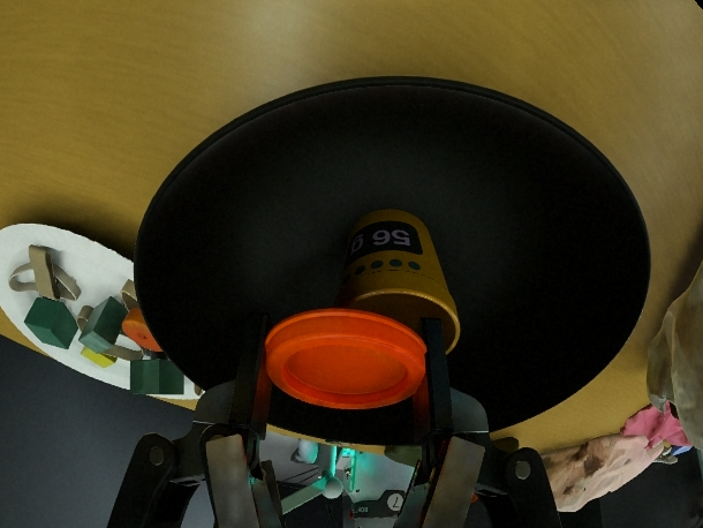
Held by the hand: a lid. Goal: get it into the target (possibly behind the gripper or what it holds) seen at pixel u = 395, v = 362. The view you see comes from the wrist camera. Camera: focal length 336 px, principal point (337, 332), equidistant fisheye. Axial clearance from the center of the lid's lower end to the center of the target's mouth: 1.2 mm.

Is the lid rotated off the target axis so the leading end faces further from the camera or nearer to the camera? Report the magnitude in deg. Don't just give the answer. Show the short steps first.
If it were straight, the lid would be seen about 59° from end-on
It's seen about 59° from end-on
Its back end leans 59 - 59 = 0°
Final answer: 0°
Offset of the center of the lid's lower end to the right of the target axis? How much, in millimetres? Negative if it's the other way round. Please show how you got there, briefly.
Leading end at (346, 357), target at (395, 362)
Gap along the axis ≈ 1.2 mm
Pushed straight in, it lands at (346, 354)
Its miss has a component of 49.0 px to the left
Scale that way ≈ 3.06 px/mm
Offset = 49.0 / 3.06 = 16.0 mm
Final answer: -16.0
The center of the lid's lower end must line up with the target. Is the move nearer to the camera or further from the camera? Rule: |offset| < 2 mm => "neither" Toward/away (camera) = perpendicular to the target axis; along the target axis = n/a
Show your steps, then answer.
Leading end at (346, 357), target at (395, 362)
Gap along the axis ≈ 1.2 mm
Pushed straight in, it lands at (346, 354)
Its miss has a component of 6.5 px nearer to the camera
Scale that way ≈ 1.58 px/mm
Offset = 6.5 / 1.58 = 4.1 mm
Final answer: further
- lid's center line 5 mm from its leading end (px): (345, 371)
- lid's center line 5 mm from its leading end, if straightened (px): (345, 371)
